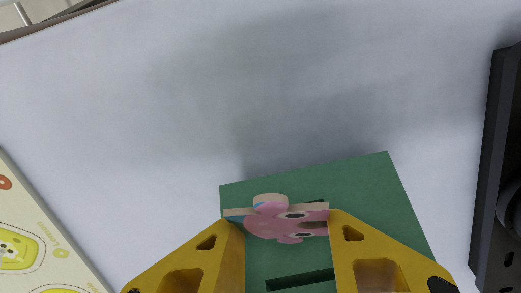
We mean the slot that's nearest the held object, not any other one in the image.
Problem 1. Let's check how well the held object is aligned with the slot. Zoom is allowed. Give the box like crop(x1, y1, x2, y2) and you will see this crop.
crop(200, 80, 410, 290)
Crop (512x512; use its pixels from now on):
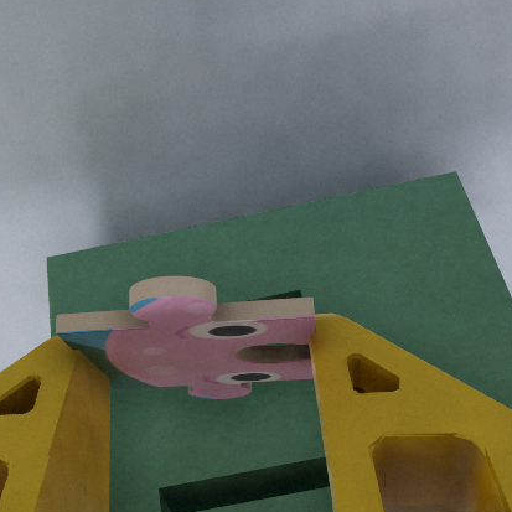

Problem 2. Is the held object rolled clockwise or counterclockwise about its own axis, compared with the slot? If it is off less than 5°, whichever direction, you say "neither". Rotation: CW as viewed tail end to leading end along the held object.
clockwise

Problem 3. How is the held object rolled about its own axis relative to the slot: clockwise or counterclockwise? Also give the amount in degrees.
8.6° clockwise

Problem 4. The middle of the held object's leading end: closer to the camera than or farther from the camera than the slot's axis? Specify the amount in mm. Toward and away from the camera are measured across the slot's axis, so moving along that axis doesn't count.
6.5 mm farther

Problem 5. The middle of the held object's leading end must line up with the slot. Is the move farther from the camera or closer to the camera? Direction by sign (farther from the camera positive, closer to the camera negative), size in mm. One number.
-6.5

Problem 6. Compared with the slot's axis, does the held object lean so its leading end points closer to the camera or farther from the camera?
farther

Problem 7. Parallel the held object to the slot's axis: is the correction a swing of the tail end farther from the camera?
yes
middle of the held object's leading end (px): (223, 391)
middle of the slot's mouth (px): (253, 485)
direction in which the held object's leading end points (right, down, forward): [0.19, 0.44, 0.88]
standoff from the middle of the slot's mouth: 24.6 mm
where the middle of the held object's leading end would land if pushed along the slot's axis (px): (240, 450)
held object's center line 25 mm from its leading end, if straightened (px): (199, 312)
